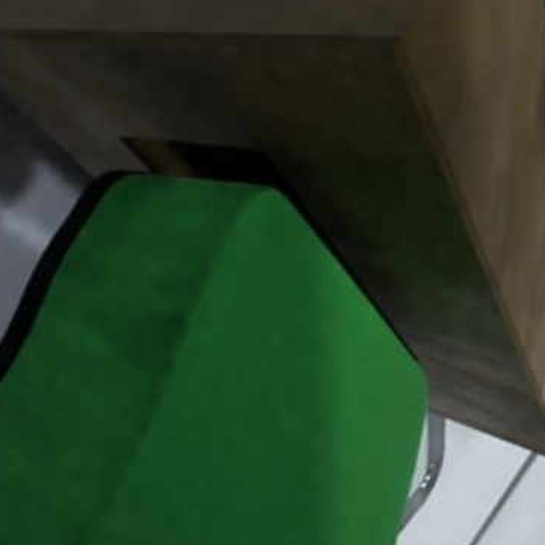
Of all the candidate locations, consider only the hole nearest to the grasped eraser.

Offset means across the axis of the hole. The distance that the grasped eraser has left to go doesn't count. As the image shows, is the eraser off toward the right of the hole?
Yes

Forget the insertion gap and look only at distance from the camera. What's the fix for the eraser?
Move it away from the camera.

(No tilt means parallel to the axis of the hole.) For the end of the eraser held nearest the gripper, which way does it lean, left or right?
right
